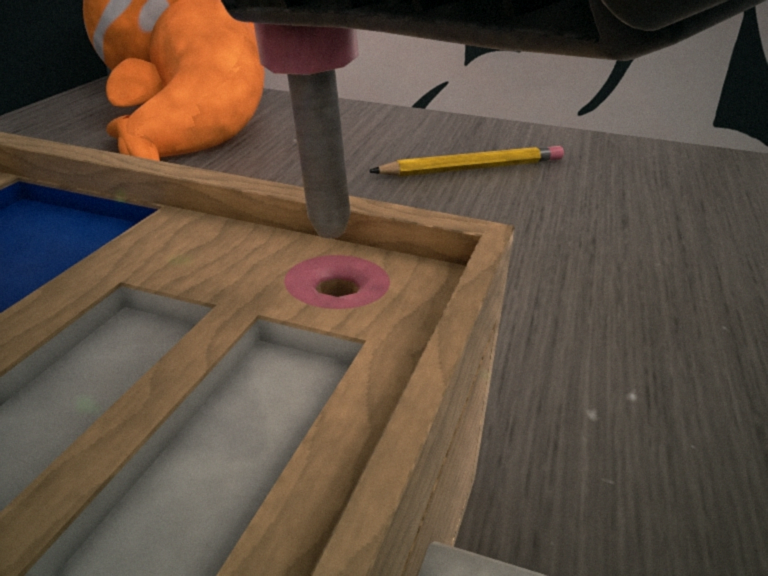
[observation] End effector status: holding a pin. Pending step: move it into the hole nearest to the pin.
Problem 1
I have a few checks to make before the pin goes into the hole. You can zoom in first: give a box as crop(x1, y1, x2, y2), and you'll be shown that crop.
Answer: crop(170, 40, 480, 350)
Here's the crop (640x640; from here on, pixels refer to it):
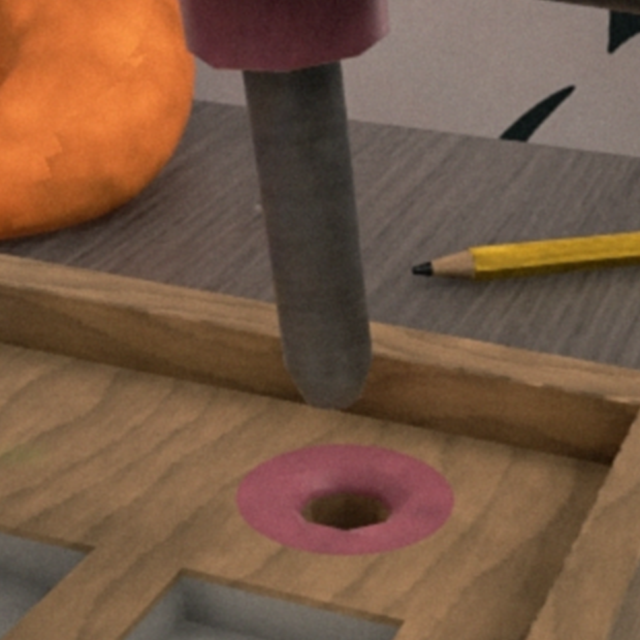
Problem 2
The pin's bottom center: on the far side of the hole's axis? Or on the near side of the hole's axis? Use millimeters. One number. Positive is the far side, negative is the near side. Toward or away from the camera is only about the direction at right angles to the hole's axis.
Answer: -7.3
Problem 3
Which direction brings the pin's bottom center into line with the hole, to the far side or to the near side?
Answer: far side
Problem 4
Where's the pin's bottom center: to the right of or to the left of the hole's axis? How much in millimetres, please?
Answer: left, 1.2 mm
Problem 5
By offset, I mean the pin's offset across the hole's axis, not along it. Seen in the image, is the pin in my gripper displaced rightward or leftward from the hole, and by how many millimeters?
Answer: Leftward, 1.2 mm
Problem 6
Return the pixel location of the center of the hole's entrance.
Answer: (345, 496)
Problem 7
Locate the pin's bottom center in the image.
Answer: (333, 398)
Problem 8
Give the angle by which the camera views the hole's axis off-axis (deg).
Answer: 59°
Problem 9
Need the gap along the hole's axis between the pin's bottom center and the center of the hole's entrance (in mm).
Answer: 14.7 mm
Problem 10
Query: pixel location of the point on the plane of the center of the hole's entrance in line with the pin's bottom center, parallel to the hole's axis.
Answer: (332, 534)
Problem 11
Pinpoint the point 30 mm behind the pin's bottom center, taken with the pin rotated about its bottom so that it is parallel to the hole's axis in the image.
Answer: (336, 66)
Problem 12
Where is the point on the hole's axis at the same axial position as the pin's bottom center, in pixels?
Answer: (347, 364)
